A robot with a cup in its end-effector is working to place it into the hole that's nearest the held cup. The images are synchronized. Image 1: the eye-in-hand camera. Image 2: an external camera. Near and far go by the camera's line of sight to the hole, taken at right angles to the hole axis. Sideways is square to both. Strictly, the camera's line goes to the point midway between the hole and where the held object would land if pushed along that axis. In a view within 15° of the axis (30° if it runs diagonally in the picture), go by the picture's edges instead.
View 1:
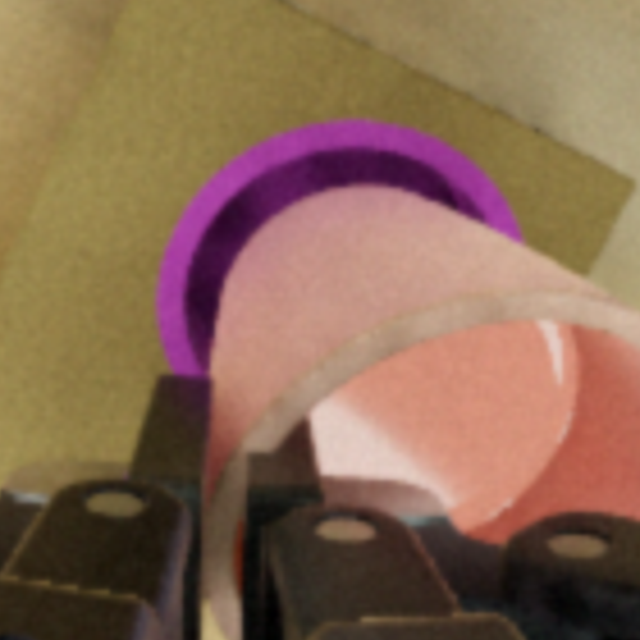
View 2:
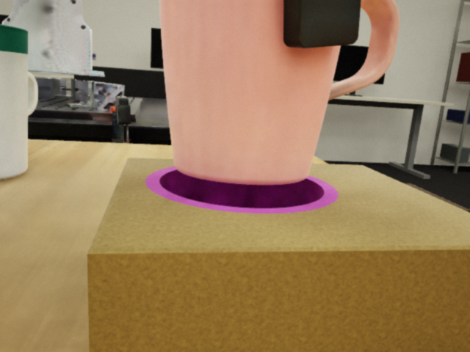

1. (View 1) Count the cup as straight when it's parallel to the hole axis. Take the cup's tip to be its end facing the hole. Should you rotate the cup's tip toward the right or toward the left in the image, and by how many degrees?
Toward the right, 2°

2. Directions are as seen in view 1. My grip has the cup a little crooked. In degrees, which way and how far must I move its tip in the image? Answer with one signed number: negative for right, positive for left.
-2°

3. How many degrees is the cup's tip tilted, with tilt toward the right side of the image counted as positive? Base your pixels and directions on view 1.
-2°

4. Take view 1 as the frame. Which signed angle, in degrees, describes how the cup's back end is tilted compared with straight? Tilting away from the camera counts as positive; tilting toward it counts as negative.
+3°

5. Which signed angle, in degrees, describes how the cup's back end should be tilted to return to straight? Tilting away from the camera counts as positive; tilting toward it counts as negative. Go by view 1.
-3°

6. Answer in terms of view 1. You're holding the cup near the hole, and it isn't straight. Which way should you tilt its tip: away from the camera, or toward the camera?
away
